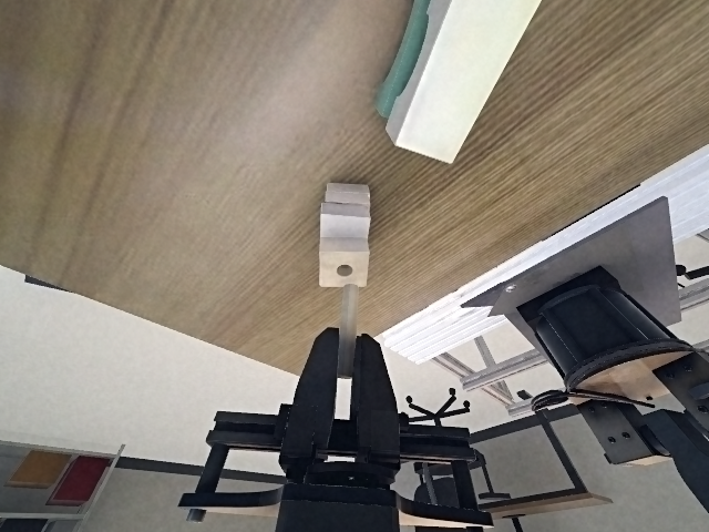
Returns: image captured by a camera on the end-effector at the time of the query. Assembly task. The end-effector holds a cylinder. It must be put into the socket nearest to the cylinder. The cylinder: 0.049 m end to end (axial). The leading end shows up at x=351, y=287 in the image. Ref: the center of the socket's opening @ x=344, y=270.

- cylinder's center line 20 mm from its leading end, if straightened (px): x=353, y=314
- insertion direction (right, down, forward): [-0.06, -0.66, 0.75]

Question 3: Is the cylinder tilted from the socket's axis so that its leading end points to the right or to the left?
right

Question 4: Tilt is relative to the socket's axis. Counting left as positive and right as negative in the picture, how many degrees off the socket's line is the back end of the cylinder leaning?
7°

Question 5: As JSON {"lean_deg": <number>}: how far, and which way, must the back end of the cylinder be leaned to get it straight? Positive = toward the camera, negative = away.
{"lean_deg": 16}
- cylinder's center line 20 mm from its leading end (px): x=348, y=320
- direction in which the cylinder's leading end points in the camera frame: [0.06, -0.84, 0.53]
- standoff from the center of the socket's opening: 13.3 mm
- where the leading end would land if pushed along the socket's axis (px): x=350, y=271
